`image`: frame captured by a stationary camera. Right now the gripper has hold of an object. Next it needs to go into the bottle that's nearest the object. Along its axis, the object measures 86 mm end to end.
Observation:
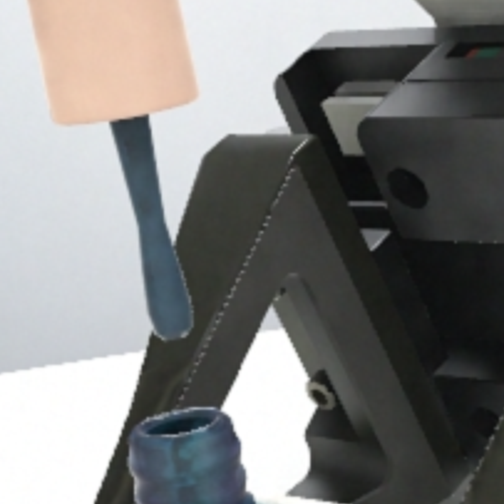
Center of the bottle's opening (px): [179, 422]
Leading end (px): [175, 337]
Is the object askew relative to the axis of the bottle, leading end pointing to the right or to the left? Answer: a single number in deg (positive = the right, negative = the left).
+1
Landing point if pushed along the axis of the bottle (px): [191, 423]
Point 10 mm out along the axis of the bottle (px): [162, 336]
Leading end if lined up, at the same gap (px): [162, 337]
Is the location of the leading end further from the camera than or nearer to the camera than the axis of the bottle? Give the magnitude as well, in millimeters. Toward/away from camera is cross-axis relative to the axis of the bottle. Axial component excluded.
Nearer, 1.1 mm
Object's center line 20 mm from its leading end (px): [137, 156]
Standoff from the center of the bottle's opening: 9.8 mm
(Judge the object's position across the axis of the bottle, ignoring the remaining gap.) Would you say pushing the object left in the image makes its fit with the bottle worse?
No
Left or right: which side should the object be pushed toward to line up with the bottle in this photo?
left
